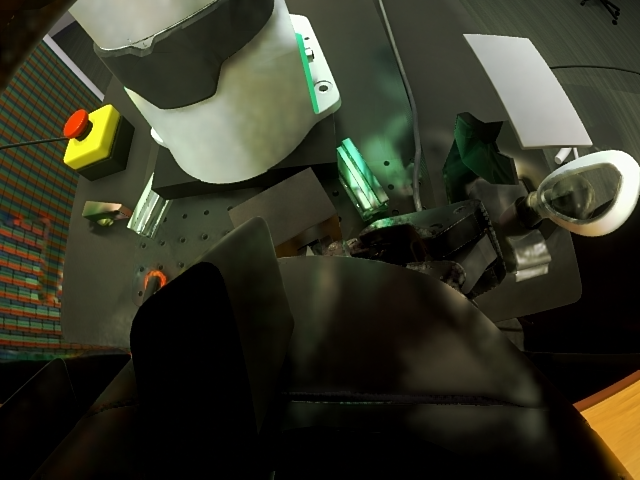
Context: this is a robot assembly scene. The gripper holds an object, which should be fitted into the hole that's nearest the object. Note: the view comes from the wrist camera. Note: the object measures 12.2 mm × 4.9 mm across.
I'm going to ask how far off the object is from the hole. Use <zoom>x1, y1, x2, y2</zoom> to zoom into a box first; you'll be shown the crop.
<zoom>270, 200, 370, 300</zoom>
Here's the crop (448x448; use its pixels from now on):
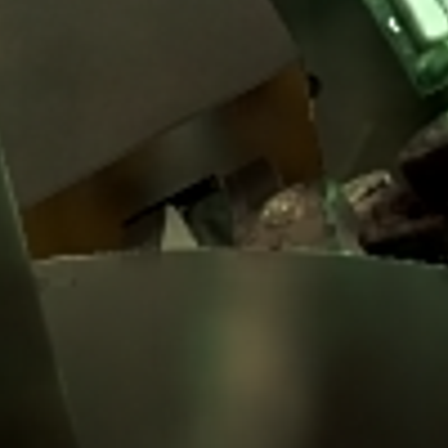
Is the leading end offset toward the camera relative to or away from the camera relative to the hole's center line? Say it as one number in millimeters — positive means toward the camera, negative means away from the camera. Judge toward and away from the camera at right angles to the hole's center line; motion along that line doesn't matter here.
3.1
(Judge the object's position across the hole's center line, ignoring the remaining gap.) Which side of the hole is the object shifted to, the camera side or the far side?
The camera side, 3.1 mm.
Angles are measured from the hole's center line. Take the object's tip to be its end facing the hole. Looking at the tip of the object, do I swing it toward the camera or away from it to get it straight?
Away
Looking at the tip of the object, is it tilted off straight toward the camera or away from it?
Toward
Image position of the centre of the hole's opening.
(170, 205)
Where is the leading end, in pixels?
(208, 196)
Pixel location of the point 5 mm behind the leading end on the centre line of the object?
(225, 228)
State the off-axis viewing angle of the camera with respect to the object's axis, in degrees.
77°
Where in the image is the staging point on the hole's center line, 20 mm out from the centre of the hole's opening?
(236, 330)
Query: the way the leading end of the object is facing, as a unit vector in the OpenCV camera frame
[-0.46, -0.85, 0.24]
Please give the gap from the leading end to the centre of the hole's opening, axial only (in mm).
2.5 mm
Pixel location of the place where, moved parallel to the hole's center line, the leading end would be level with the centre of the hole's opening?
(199, 181)
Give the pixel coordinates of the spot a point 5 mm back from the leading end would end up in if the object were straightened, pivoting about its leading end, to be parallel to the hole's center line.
(225, 227)
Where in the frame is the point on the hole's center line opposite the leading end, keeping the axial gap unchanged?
(178, 220)
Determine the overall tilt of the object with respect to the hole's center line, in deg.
5°
